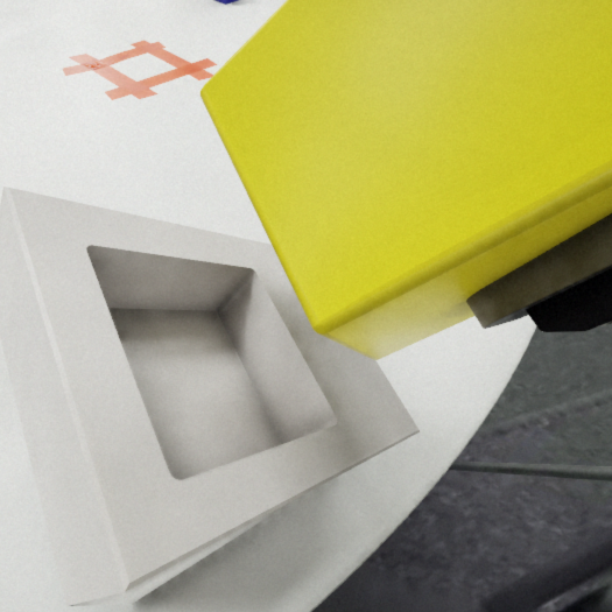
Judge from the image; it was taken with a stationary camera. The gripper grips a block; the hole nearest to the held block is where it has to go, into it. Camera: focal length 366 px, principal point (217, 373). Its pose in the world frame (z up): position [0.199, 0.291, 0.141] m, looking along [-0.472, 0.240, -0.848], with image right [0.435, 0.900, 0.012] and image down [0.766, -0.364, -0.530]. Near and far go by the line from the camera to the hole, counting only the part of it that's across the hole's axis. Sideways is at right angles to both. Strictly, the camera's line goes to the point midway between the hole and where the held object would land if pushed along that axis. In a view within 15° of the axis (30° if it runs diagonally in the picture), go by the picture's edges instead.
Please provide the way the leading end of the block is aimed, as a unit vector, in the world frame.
[-0.22, -0.75, -0.63]
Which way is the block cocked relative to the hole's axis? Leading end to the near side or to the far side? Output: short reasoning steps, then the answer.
If it were straight, the block would be seen about 69° from end-on
It's seen about 83° from end-on
Its rear end leans 83 - 69 = 14° to the far side, so its leading end points to the near side
=> Near side
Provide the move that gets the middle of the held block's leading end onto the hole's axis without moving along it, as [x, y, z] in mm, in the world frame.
[9.5, -9.4, 3.7]
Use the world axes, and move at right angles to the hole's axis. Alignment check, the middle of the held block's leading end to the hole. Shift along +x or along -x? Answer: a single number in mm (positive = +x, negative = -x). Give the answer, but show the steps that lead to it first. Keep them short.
Move right ≈ 2.5 mm, along [0.82, 0.40, -0.41]
Move to the far side ≈ -13.6 mm, along [-0.54, 0.76, -0.35]
x: 2.5 × 0.82 + -13.6 × -0.54 = 9.4 mm
=> +9.4
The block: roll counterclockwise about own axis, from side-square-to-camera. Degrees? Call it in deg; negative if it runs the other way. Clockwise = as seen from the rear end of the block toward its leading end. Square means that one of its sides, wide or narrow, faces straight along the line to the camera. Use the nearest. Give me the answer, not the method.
-27
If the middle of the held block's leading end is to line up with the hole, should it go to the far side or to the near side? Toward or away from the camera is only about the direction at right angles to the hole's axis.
Near side
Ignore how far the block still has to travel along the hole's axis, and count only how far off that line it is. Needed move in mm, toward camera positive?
13.6 mm
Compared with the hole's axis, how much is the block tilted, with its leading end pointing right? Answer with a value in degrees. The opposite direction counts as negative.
-13
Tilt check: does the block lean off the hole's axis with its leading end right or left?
Left
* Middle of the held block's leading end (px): (301, 251)
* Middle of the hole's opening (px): (225, 343)
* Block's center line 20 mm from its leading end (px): (394, 189)
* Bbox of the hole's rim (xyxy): [84, 244, 339, 483]
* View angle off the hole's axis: 52°
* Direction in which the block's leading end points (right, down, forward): [-0.78, 0.44, 0.46]
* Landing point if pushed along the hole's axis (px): (242, 312)
